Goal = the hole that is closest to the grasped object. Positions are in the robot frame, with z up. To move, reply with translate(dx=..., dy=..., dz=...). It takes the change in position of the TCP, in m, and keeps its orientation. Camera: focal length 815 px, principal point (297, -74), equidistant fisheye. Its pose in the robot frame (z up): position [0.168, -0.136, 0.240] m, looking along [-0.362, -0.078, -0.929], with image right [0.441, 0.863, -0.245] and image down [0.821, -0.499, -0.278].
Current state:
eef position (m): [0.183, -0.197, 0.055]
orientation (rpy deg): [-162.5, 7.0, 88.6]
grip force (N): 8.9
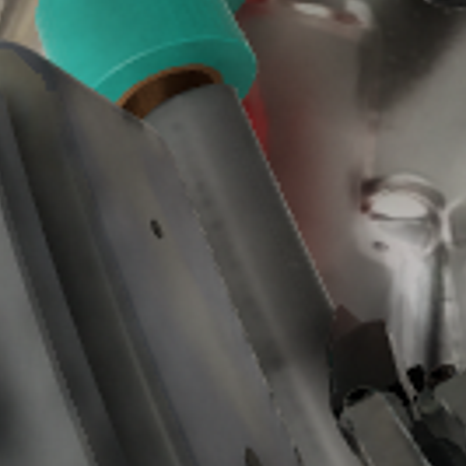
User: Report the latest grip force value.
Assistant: 8.9 N
